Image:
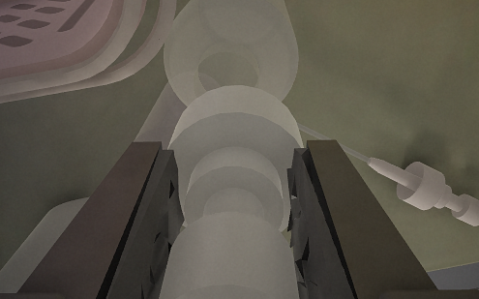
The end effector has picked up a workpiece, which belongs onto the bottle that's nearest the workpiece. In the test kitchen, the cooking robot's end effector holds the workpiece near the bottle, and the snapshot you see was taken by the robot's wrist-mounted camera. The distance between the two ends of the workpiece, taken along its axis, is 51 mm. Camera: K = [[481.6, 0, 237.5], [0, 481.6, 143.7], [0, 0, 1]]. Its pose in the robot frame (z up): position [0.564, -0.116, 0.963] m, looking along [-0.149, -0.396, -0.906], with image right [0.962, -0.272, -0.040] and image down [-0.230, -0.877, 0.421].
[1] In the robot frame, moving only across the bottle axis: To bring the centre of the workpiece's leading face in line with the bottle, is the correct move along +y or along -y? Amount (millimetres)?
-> 1.2 mm -y
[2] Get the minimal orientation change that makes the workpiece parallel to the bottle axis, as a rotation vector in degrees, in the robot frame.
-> [-1, -1, 0]
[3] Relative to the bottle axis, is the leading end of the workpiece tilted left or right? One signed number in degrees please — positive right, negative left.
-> -0.8
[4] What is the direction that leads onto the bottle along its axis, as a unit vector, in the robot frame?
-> [0.00, 0.00, -1.00]
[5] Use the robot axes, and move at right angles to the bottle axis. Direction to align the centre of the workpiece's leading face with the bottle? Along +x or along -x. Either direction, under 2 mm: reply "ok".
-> -x
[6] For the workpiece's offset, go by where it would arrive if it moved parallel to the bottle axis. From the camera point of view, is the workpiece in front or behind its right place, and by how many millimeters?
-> In front, 3.4 mm
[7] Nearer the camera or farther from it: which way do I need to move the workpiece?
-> Farther from it.
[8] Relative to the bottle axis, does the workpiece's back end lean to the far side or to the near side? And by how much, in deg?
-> 0.3° to the far side
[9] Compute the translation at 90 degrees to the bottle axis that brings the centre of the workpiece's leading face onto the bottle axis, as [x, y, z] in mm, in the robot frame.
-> [-5.7, -1.2, 0.0]
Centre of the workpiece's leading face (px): (237, 145)
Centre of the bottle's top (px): (228, 71)
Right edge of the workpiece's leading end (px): (300, 154)
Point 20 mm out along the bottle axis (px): (224, 91)
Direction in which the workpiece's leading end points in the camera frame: [0.03, -0.43, 0.90]
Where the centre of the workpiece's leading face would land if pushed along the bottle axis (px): (245, 62)
